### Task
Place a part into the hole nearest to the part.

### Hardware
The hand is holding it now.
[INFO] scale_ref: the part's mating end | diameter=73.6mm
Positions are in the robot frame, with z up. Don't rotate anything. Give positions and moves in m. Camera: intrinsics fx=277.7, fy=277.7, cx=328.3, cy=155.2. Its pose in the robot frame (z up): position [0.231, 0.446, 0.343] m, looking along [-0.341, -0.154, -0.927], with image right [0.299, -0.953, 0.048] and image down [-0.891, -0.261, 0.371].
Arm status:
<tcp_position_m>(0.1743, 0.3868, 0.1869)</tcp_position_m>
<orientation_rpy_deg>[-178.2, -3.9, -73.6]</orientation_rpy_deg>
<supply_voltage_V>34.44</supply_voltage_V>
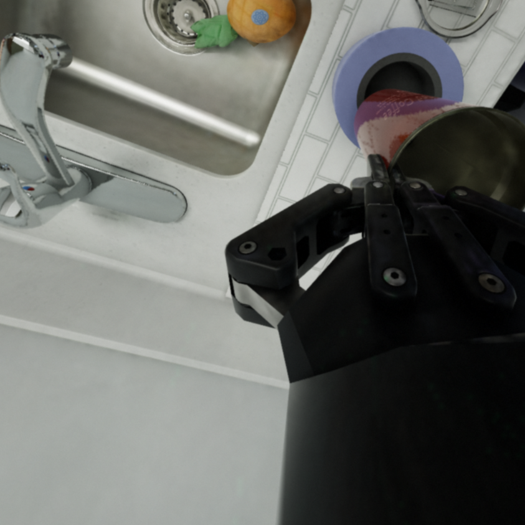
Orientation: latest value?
[-178.2, -3.9, -73.6]
